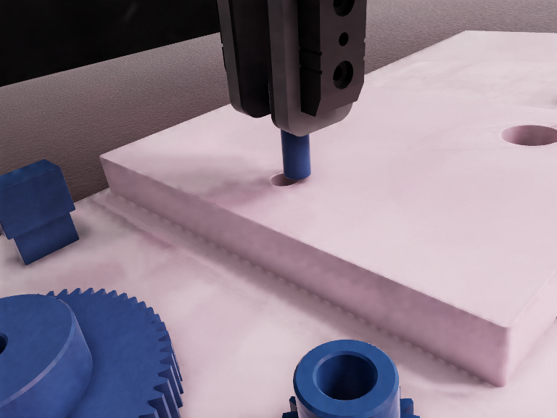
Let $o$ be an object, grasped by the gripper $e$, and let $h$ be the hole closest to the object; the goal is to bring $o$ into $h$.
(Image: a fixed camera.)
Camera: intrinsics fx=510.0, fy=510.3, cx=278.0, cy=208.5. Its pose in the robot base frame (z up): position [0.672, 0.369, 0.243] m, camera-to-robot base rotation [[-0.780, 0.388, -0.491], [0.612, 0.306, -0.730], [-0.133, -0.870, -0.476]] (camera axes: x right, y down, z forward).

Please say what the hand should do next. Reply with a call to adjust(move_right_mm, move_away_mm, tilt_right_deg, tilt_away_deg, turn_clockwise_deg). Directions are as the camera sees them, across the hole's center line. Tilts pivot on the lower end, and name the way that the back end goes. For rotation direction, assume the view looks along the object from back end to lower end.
adjust(-3.6, 1.2, -4, -2, 0)
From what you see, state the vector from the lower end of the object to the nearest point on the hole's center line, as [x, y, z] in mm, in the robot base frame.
[2.3, -3.1, 0.0]
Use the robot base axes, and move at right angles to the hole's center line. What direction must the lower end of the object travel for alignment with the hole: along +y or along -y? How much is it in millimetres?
-y, 3 mm
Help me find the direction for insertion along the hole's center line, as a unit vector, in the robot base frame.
[0.00, 0.00, -1.00]
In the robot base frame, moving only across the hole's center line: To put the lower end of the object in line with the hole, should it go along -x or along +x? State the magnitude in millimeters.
+x, 2 mm
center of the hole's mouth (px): [285, 178]
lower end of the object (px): [297, 175]
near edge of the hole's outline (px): [285, 185]
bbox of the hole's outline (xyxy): [270, 172, 299, 185]
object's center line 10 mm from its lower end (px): [295, 141]
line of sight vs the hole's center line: 65 degrees
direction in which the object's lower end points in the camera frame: [0.07, 0.89, 0.44]
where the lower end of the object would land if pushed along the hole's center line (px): [298, 178]
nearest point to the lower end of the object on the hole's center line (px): [284, 175]
